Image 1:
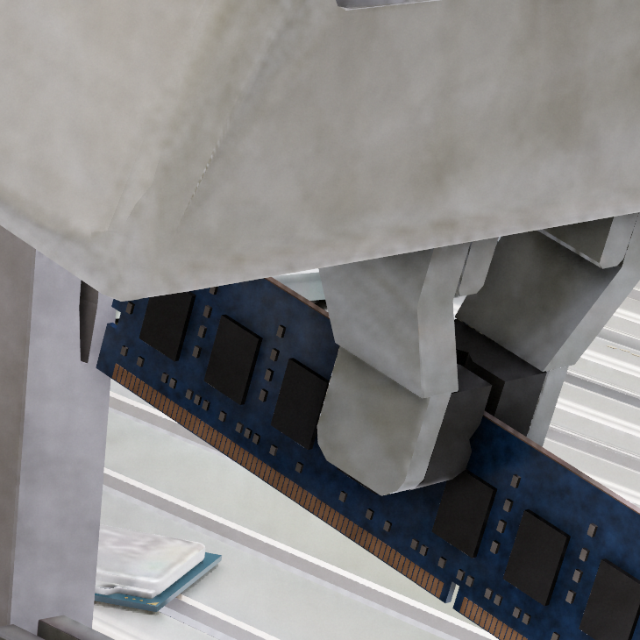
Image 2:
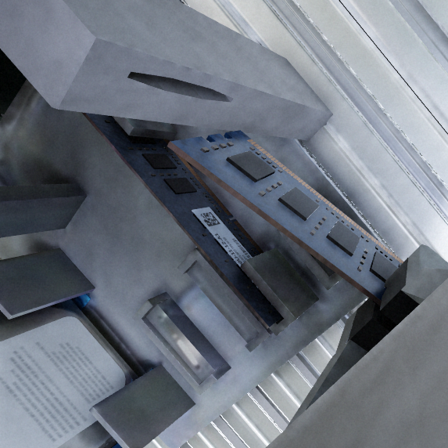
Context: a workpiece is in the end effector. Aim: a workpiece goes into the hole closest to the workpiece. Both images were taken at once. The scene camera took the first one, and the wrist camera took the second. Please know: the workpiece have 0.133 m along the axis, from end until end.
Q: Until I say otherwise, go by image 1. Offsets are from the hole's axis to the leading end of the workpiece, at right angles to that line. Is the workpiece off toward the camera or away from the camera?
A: toward the camera
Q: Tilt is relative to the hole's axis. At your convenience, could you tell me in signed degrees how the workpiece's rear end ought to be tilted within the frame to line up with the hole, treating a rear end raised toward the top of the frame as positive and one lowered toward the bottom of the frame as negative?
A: +10.4°
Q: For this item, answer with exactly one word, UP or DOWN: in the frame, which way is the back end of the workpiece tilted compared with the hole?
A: DOWN
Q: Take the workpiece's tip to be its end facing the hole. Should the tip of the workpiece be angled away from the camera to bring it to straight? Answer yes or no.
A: yes
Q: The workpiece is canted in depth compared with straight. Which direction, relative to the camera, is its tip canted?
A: Toward the camera
